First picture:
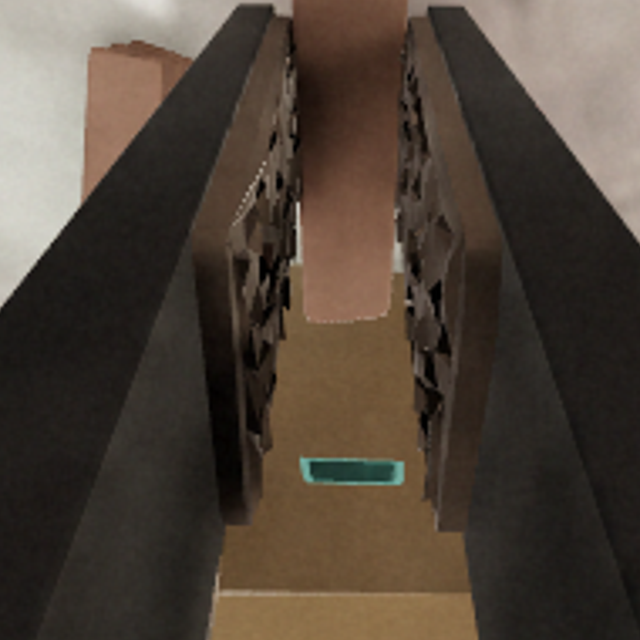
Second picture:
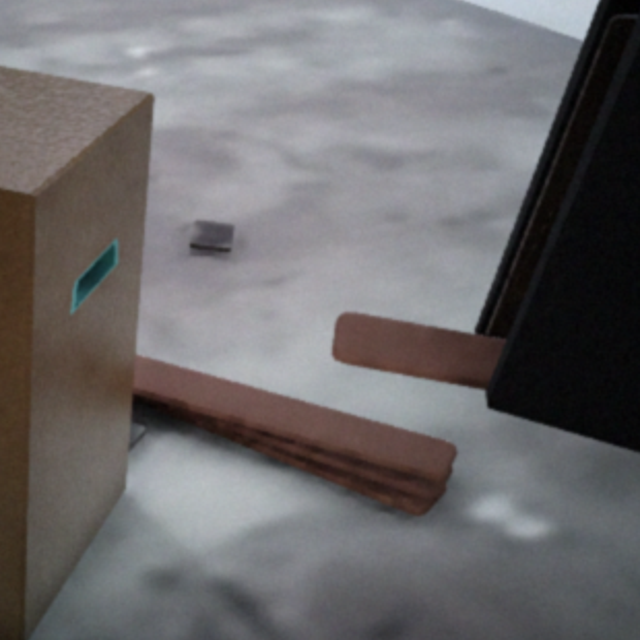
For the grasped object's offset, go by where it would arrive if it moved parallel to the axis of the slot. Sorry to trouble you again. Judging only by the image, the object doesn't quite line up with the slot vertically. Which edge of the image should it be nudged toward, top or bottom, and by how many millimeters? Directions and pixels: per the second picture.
Top, 1.1 mm
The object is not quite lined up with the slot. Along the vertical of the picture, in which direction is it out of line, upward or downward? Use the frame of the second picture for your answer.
Downward
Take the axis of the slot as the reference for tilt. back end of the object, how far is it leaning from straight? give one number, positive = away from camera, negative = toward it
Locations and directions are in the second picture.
+9°
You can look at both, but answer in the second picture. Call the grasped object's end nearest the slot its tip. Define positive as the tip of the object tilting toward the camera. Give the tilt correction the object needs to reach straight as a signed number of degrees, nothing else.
-9
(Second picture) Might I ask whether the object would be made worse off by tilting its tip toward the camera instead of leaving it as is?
Yes
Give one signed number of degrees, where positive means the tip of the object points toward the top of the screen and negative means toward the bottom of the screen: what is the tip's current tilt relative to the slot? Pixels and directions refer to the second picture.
-2
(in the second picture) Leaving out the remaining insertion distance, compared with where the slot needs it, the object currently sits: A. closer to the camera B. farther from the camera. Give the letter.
B
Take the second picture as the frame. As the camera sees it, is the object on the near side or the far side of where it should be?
the far side
